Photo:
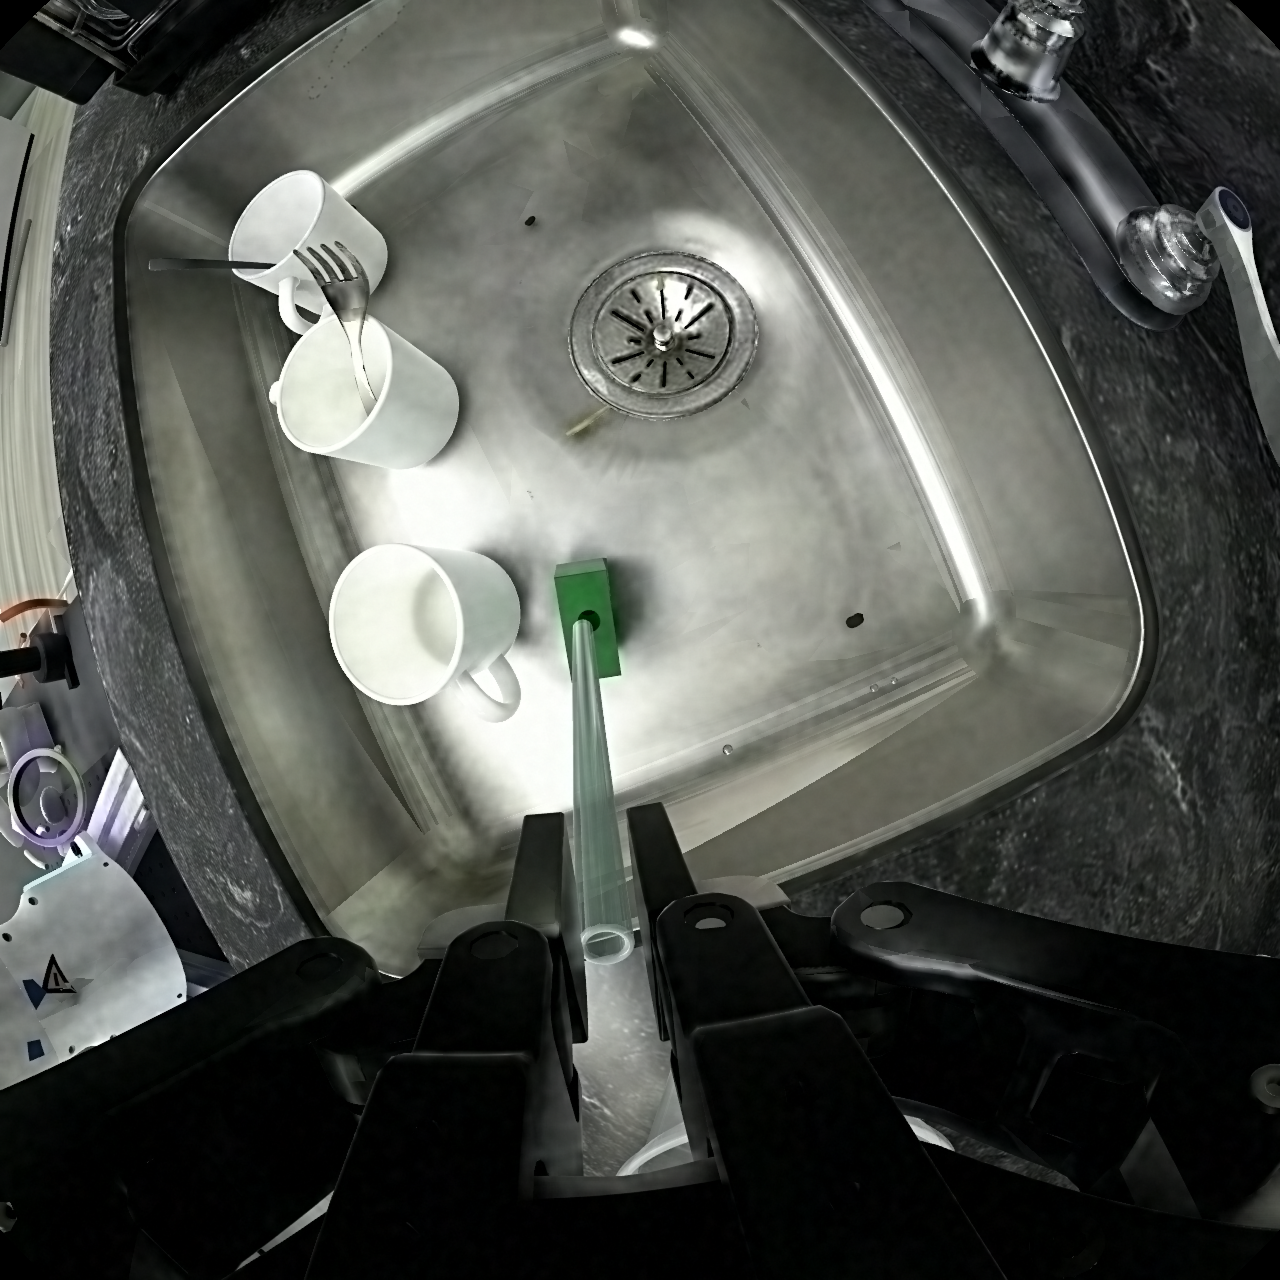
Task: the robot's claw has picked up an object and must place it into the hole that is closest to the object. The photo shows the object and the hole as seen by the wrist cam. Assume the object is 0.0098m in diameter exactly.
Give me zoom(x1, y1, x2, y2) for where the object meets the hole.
zoom(530, 570, 630, 670)
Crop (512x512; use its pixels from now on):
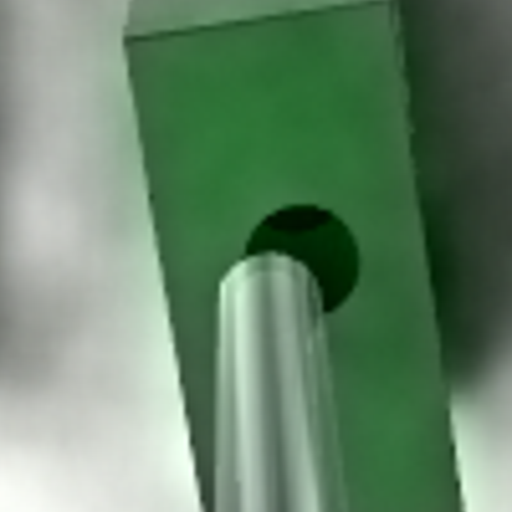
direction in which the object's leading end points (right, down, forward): [-0.11, -0.27, 0.96]
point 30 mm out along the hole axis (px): [310, 345]
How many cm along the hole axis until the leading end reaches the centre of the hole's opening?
Hard to tell when looking along the axis: probably 0.00 to 1.20 cm. A look from the side would settle it.
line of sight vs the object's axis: 15°
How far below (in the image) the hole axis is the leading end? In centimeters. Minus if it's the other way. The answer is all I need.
0.30
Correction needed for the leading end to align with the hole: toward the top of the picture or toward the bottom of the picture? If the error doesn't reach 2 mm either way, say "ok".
up
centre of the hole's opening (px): [302, 262]
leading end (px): [269, 303]
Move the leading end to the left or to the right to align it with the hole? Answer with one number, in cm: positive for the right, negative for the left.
0.32
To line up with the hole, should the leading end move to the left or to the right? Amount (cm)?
right, 0.32 cm
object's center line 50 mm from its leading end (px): [279, 465]
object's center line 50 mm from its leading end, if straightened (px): [278, 462]
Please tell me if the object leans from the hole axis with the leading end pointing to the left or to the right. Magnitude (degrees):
0°
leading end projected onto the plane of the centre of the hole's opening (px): [269, 293]
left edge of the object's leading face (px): [217, 305]
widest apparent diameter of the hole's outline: 117 px
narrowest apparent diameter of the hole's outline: 113 px
